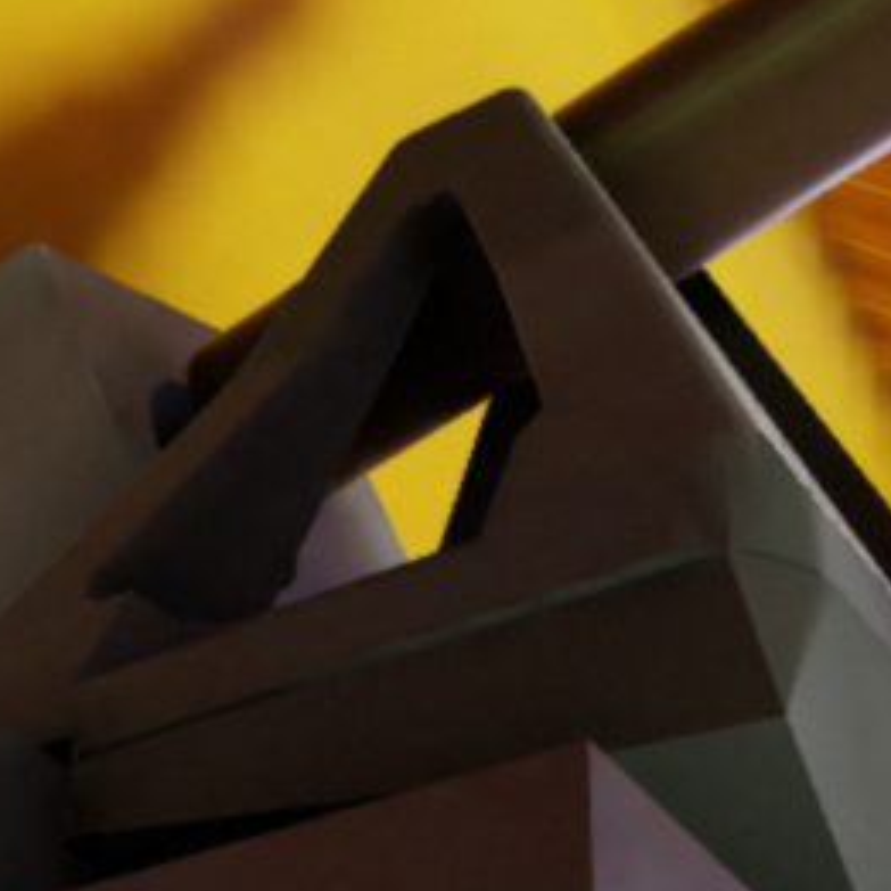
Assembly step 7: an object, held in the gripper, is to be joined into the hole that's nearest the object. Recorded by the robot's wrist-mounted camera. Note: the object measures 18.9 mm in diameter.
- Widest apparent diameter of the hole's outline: 243 px
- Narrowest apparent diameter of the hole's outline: 84 px
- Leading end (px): (241, 436)
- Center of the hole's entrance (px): (225, 482)
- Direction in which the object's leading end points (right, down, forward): [-0.80, 0.54, 0.27]
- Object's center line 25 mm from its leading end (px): (452, 300)
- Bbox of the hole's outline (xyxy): [149, 380, 297, 590]
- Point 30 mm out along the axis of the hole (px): (482, 315)
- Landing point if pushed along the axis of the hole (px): (215, 453)
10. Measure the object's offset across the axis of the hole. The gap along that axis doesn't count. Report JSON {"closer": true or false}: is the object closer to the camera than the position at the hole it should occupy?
{"closer": false}
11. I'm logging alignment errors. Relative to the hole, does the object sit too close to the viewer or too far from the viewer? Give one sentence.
It sits too far from the viewer.
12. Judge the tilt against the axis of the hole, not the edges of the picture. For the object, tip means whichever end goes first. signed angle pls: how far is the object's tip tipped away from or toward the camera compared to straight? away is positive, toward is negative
+2°
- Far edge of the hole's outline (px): (258, 460)
